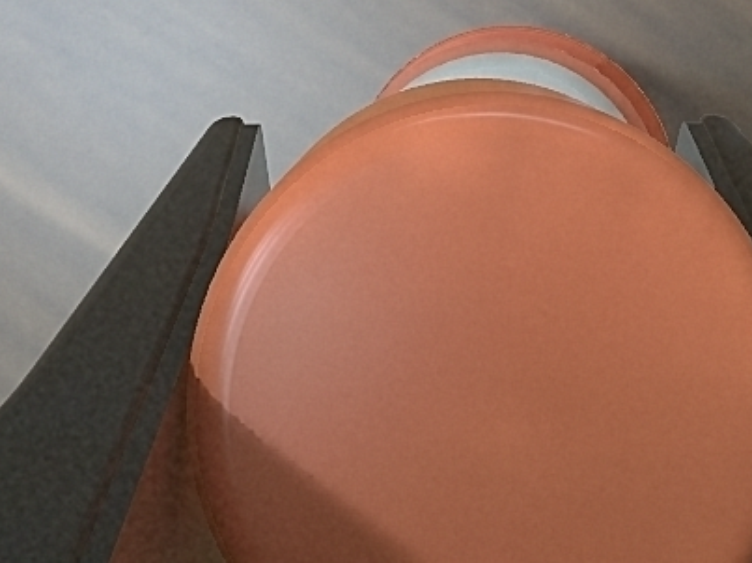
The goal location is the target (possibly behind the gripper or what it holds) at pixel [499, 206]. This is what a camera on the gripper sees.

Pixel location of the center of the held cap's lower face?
(478, 319)
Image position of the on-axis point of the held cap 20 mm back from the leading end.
(491, 388)
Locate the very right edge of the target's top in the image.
(653, 207)
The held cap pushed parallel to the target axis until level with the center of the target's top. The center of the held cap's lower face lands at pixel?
(508, 260)
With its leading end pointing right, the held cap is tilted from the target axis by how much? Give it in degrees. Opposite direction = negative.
-5.8
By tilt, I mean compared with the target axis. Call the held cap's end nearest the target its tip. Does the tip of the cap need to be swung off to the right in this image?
Yes.
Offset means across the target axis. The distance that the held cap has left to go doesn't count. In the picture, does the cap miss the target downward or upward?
It misses downward in the picture.
